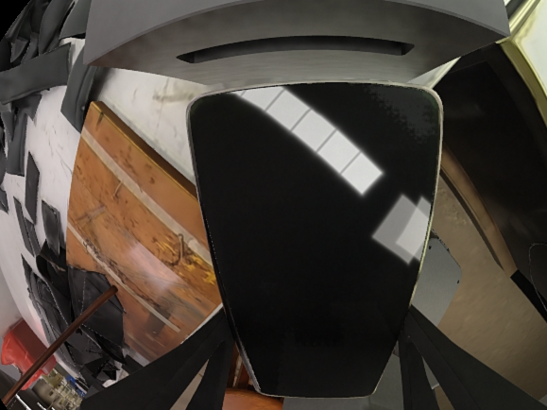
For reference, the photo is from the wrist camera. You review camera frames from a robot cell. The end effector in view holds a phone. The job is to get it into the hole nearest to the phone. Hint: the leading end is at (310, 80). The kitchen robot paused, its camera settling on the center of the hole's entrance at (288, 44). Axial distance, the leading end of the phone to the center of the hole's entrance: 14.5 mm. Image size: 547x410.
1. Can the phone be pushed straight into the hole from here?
No. Tilt the phone's back end 3° left, pivoting on its leading end. Twist it 2° counterclockwise, as seen from its back end. Shift the phone 6.2 mm left and 7.9 mm farther from the camera. Then push it straight in.
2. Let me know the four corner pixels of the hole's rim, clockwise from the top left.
(172, 57), (417, 44), (403, 56), (193, 64)
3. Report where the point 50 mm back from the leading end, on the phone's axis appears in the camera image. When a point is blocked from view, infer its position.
(316, 240)
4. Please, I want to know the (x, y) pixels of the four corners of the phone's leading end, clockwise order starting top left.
(186, 95), (436, 84), (419, 88), (204, 97)
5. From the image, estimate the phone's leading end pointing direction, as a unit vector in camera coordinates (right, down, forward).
[-0.06, -0.91, -0.40]
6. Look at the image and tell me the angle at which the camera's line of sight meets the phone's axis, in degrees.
80°
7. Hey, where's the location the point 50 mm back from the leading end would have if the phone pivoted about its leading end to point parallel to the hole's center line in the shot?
(308, 241)
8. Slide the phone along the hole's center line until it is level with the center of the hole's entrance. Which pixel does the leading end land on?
(309, 35)
